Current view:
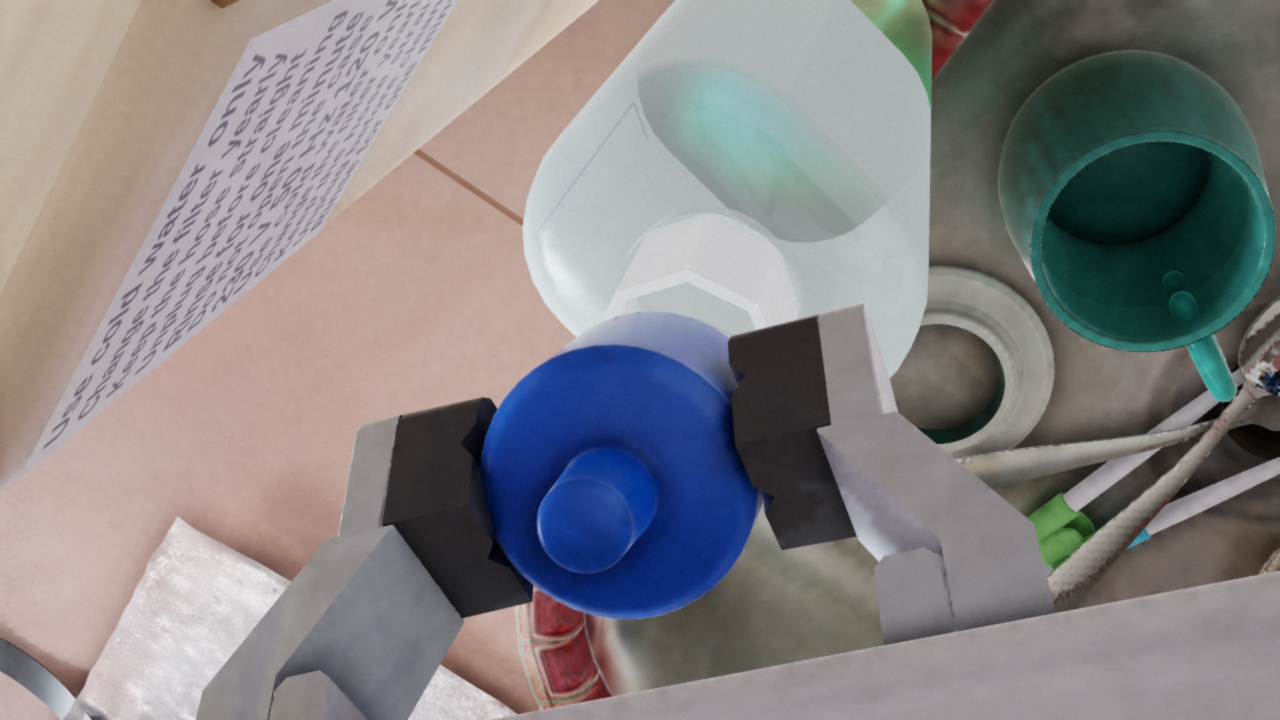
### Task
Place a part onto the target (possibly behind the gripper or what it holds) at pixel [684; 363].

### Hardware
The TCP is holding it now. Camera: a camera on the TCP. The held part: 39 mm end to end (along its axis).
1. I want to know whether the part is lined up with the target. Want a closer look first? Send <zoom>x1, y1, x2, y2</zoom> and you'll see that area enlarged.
<zoom>410, 90, 1040, 720</zoom>
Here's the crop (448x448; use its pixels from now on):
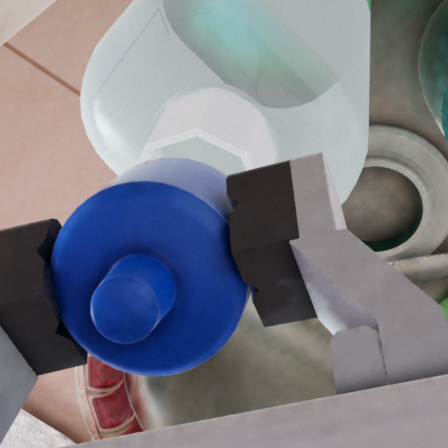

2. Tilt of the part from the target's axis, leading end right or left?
right

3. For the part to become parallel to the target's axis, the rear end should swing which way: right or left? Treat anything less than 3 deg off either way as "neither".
right

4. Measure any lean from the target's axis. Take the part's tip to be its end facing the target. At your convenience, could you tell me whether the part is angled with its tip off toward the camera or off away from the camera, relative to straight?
Away

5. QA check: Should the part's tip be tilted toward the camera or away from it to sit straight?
The tip should be tilted 12° toward the camera.

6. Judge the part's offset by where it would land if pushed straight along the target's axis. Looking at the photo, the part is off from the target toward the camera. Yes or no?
No
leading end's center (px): [175, 243]
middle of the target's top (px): [195, 194]
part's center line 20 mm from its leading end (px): [150, 275]
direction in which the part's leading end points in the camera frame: [0.19, -0.19, 0.96]
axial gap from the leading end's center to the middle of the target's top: 6.6 mm
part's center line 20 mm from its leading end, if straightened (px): [151, 304]
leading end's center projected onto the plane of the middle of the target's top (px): [182, 225]
